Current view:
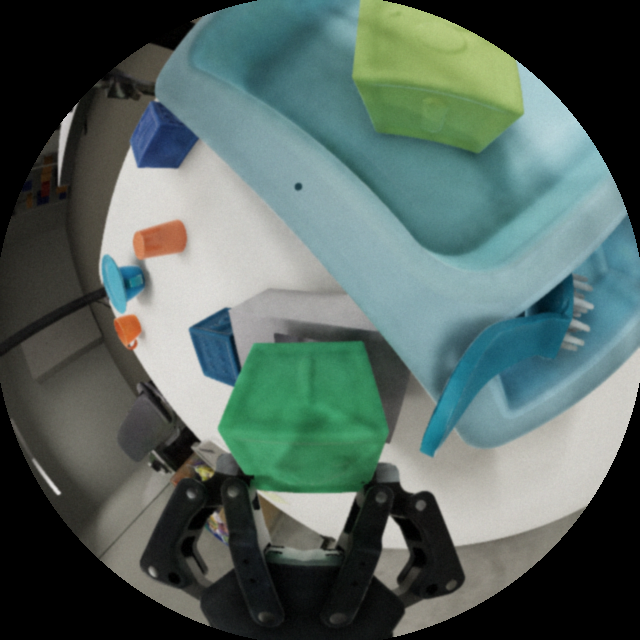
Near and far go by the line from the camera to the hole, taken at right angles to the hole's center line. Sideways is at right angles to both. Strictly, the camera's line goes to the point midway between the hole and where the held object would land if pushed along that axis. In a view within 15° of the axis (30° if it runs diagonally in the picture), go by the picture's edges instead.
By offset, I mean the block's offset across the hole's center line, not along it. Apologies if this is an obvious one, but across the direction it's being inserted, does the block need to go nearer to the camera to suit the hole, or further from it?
further
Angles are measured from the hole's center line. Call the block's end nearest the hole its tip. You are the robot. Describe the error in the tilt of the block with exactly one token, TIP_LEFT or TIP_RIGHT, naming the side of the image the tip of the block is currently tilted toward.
TIP_LEFT
